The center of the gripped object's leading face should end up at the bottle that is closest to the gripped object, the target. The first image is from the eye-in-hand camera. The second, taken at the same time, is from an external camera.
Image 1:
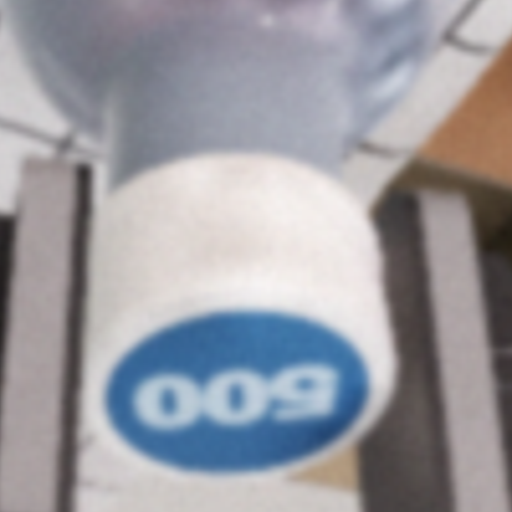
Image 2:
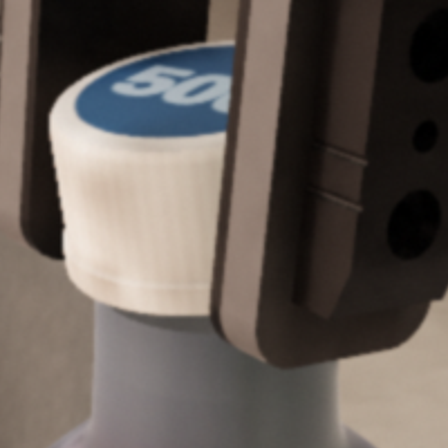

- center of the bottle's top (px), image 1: [224, 235]
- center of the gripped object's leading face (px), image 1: [224, 266]
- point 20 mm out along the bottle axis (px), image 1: [223, 399]
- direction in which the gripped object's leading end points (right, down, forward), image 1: [-0.06, -0.58, 0.81]
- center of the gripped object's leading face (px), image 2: [218, 246]
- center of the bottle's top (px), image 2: [216, 281]
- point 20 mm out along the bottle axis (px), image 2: [217, 95]
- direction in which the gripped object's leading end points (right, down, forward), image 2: [0.15, 0.90, 0.40]
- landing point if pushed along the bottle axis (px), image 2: [218, 279]
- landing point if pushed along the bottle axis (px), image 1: [225, 238]

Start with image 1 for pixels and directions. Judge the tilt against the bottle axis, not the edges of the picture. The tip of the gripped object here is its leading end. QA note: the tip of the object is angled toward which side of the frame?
Left

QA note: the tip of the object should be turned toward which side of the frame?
Right

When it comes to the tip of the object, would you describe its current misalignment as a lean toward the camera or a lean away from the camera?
Away

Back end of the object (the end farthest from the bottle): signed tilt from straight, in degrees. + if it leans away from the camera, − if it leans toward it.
-6°

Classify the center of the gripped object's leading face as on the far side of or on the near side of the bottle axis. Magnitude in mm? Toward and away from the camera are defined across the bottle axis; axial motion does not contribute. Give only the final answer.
0.4 mm to the far side
